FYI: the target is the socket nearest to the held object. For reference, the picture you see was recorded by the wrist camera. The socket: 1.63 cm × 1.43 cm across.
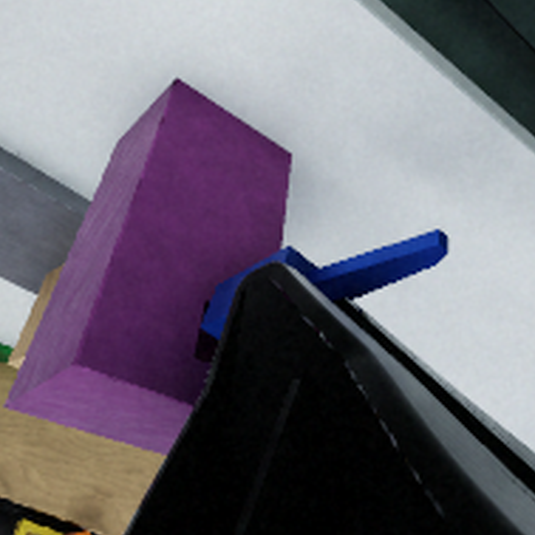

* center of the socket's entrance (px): x=227, y=339
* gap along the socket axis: 3.9 mm
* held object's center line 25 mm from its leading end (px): x=301, y=287
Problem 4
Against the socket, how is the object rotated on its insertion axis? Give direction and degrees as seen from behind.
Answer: Clockwise 10°
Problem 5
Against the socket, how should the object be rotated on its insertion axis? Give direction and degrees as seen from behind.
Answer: Anticlockwise 10°
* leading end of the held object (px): x=231, y=321
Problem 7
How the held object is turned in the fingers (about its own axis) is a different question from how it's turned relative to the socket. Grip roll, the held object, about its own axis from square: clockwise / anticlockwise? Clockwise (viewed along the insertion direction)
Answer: clockwise
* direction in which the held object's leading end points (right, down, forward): [-0.65, 0.46, 0.61]
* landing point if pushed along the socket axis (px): x=221, y=326
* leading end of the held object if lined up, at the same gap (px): x=237, y=335
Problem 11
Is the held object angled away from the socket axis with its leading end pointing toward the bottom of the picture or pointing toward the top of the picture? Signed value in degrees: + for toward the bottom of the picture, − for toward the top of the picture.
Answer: -1
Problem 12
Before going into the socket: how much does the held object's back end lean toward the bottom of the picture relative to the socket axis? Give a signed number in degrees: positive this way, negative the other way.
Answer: 1
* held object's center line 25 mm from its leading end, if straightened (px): x=301, y=285
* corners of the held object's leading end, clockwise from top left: x=216, y=284, x=259, y=315, x=246, y=358, x=199, y=328
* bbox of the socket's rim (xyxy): [193, 300, 258, 380]
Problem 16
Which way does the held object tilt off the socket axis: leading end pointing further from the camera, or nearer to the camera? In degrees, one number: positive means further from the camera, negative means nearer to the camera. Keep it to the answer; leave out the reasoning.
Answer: 0
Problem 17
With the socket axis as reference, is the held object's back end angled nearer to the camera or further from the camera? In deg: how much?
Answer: 0°
